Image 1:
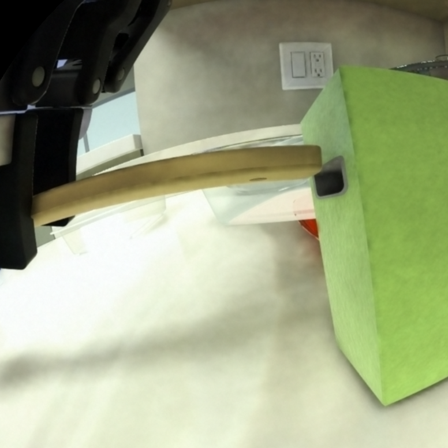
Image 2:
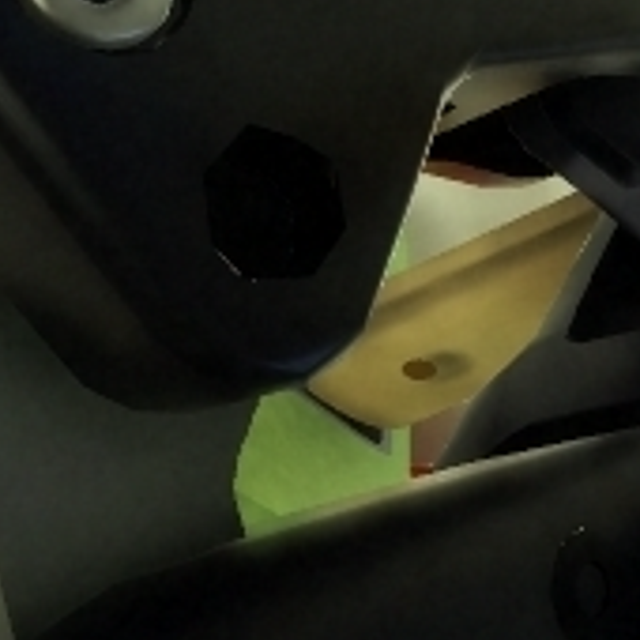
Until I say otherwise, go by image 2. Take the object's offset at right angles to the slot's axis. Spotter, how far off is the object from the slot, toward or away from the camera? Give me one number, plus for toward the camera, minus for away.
+6.3 mm
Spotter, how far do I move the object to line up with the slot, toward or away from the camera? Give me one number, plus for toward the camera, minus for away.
-6.3 mm
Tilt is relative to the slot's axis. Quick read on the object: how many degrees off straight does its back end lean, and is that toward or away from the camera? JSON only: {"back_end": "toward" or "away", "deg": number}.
{"back_end": "toward", "deg": 6}
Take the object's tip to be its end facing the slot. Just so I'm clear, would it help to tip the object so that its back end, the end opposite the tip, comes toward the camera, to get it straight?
No
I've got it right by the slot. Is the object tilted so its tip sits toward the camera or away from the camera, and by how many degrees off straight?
Tip away from the camera, 6°
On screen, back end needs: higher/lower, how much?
Higher, 2°
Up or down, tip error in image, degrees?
Up 2°
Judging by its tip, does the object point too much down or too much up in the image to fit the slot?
up
